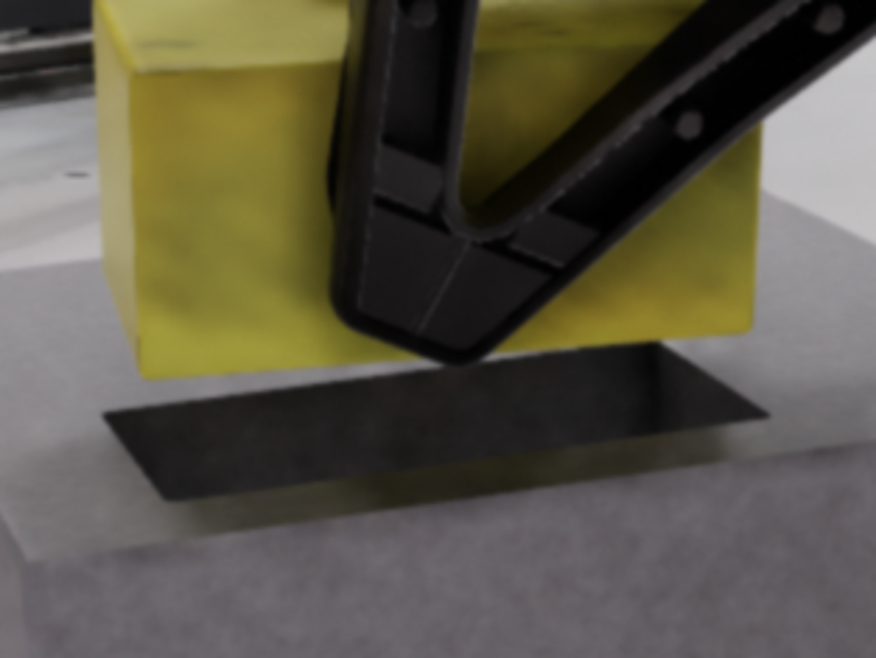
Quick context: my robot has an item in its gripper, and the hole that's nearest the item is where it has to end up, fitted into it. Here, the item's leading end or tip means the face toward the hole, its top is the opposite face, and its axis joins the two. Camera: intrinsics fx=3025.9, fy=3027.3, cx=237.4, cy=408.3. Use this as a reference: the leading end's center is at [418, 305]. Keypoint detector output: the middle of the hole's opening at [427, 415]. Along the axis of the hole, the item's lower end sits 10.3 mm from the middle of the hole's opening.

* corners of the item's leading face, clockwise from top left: [101, 275], [664, 234], [756, 337], [140, 385]
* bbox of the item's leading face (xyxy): [101, 234, 756, 385]
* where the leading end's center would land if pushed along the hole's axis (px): [423, 407]

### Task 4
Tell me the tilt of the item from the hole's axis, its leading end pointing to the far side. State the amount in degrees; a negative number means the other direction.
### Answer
5

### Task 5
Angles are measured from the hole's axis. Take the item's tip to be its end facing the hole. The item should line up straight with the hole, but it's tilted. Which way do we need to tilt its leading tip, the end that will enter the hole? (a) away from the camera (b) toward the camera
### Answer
b

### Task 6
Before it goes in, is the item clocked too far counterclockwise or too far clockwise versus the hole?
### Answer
clockwise

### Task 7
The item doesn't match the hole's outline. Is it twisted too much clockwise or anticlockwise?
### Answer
clockwise

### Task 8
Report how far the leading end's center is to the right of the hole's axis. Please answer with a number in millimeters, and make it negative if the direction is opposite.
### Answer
0

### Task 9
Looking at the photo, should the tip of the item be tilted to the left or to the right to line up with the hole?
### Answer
To the right.

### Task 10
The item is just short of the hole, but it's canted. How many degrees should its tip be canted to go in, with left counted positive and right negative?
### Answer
-3°

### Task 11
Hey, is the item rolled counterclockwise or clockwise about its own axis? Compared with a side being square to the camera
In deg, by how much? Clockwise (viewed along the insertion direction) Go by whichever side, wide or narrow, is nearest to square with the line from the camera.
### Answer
12° counterclockwise

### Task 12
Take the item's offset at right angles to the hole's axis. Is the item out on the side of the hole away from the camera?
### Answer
Yes

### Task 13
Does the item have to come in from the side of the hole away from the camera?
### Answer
Yes
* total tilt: 6°
